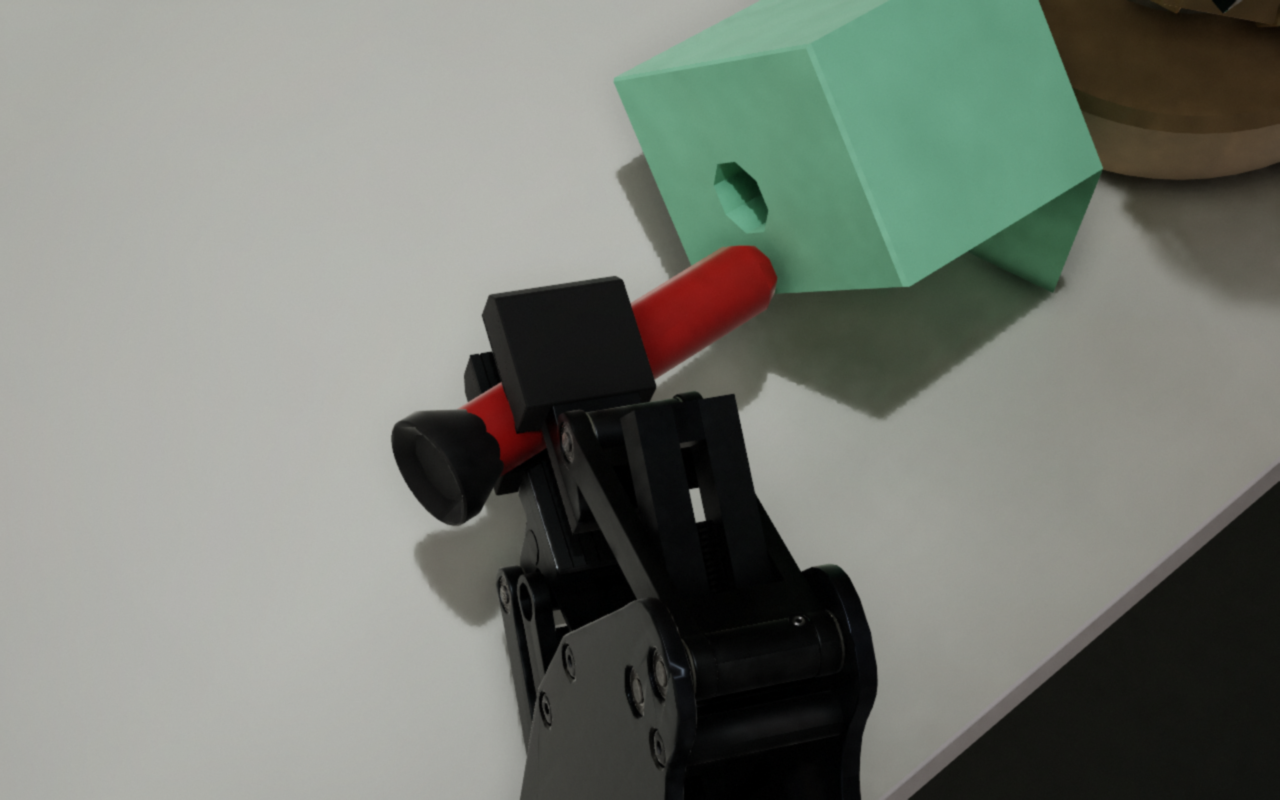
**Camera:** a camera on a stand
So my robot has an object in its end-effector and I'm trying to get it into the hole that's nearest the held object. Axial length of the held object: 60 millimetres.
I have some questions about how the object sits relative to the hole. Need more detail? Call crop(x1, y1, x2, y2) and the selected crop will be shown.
crop(600, 50, 930, 380)
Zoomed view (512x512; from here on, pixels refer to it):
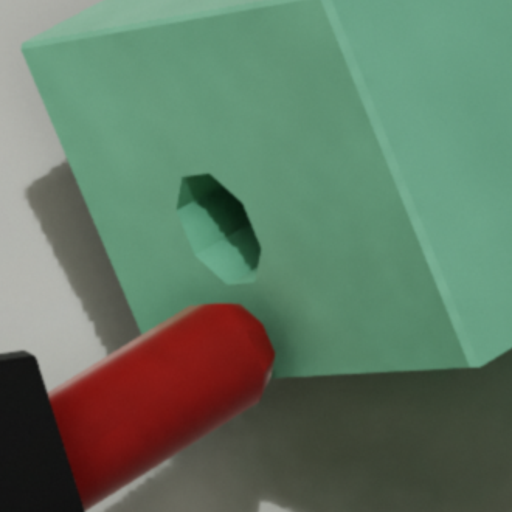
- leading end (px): (248, 338)
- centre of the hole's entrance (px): (218, 229)
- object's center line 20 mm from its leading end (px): (84, 440)
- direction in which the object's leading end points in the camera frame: [0.75, -0.47, 0.46]
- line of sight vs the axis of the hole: 58°
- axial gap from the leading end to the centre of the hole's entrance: 2 mm
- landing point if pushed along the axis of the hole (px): (266, 328)
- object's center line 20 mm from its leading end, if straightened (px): (82, 435)
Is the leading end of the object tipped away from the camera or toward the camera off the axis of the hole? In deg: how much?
toward, 1°
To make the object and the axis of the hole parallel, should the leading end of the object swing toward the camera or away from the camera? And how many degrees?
away, 1°
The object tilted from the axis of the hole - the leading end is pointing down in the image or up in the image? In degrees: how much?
up, 1°
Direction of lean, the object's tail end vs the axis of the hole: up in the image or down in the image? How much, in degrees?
down, 1°
